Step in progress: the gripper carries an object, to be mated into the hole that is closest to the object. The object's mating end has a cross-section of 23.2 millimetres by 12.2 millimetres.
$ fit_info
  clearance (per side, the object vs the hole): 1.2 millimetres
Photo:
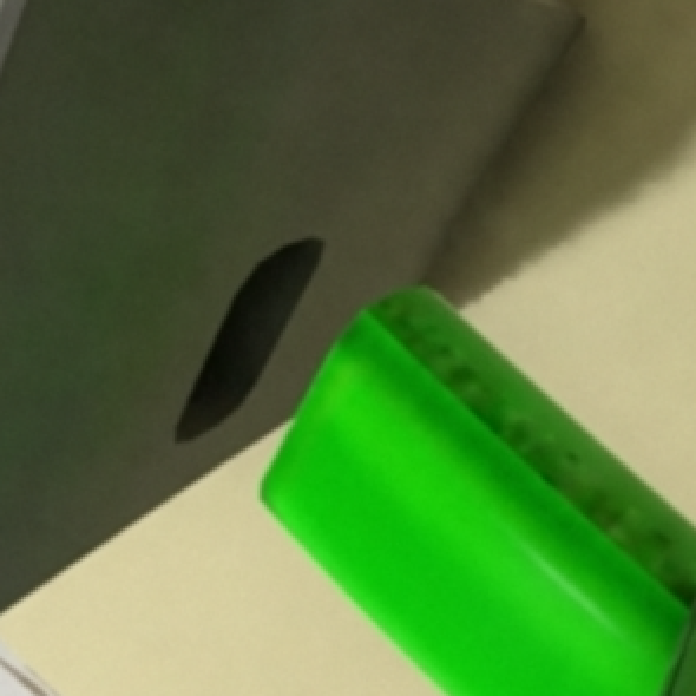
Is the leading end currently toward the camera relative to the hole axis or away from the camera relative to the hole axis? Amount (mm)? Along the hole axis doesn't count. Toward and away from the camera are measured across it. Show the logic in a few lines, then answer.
Leading end at (344, 398), hole at (247, 343)
Gap along the axis ≈ 14.2 mm
Pushed straight in, it lands at (220, 293)
Its miss has a component of 51.9 px toward the camera
Scale that way ≈ 3.86 px/mm
Offset = 51.9 / 3.86 = 13.4 mm
=> 13.4 mm toward
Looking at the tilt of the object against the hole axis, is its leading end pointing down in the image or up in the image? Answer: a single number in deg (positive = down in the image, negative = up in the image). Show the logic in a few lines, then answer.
Leading end at (344, 398)
30 mm back along its center line: (621, 661)
If it were straight, that would be at (641, 624)
The difference has a component of 41.2 px down in the image
At about 12.73 px/mm, that's 41.2 / 12.73 = 3.2 mm
Its back end leans asin(3.2 / 30) = 6° that way, so its leading end points up in the image
=> -6
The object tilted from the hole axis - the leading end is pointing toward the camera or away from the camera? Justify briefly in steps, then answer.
If it were straight, the object would be seen about 78° from end-on
It's seen about 69° from end-on
Its back end leans 78 - 69 = 9° toward the camera, so its leading end points away from the camera
=> away
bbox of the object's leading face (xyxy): [258, 286, 437, 499]
